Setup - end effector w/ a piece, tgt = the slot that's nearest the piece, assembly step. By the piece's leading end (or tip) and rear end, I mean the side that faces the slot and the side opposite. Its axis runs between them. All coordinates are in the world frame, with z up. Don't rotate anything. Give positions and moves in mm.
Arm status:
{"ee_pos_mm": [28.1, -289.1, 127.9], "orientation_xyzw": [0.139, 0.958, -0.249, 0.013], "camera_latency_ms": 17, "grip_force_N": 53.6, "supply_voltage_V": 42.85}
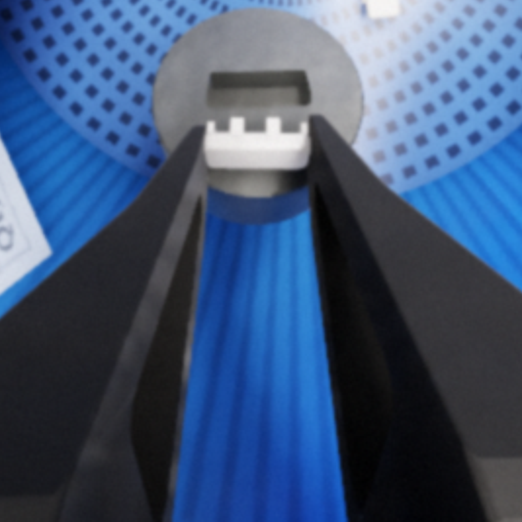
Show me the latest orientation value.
[0.139, 0.958, -0.249, 0.013]
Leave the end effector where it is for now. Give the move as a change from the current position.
[0.0, 0.0, 0.0]
